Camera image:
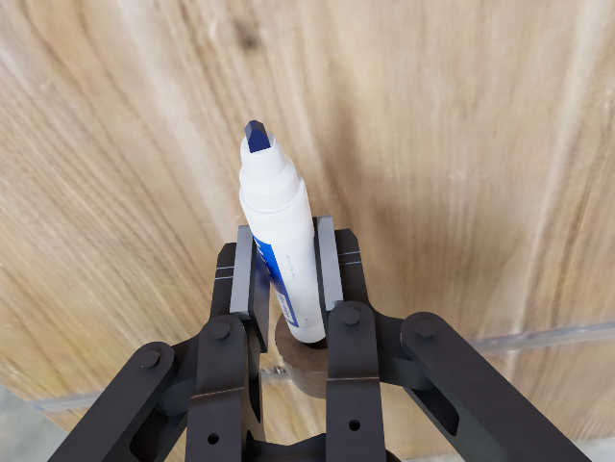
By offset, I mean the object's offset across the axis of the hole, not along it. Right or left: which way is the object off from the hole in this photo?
It's off to the left.
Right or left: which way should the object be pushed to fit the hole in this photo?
It should be pushed to the right.
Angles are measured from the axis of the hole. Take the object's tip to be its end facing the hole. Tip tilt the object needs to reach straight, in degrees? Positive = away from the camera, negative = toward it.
-11°
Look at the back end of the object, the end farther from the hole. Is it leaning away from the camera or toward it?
Toward it
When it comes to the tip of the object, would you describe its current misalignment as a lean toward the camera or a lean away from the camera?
Away
